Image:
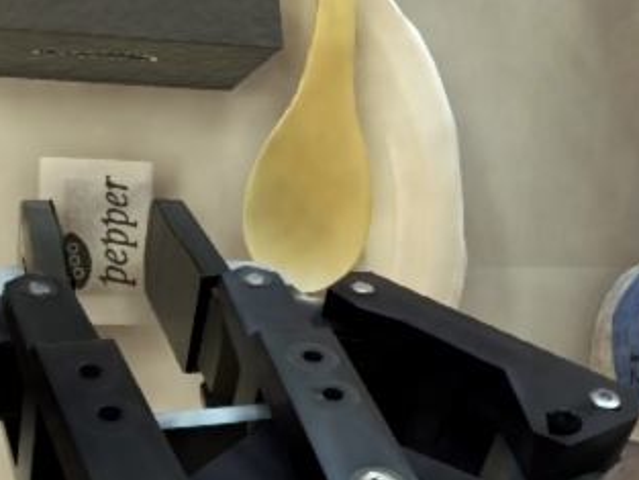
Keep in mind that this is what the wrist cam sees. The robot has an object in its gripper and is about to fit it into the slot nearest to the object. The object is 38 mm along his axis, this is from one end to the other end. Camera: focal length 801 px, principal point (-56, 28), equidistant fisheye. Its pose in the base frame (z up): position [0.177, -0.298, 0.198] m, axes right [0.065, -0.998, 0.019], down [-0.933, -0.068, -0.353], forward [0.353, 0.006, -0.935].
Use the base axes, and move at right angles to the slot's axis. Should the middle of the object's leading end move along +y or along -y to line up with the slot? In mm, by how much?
1.6 mm +y
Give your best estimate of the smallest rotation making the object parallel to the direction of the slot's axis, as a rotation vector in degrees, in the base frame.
[0, -4, 0]
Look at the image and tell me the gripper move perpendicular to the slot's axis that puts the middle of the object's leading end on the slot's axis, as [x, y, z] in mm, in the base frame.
[0.0, 1.6, 6.2]
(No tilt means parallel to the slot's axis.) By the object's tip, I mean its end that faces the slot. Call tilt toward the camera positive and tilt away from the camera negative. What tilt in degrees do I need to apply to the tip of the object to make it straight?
+4°
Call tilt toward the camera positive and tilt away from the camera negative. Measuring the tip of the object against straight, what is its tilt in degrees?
-4°
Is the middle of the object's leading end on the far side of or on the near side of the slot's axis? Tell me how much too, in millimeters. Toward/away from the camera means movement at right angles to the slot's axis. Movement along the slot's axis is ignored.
6.4 mm to the far side
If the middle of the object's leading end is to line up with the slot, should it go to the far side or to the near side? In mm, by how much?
6.4 mm to the near side
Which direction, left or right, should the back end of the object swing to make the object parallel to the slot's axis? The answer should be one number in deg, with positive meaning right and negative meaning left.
-1
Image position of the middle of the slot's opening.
(96, 54)
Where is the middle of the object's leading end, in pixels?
(97, 159)
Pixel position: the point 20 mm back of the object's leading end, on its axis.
(96, 245)
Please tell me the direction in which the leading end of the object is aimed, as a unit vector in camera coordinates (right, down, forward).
[0.06, -0.90, 0.42]
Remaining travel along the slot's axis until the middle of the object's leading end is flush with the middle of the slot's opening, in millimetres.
23.6 mm
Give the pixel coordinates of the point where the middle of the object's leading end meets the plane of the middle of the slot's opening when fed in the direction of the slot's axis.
(98, 62)
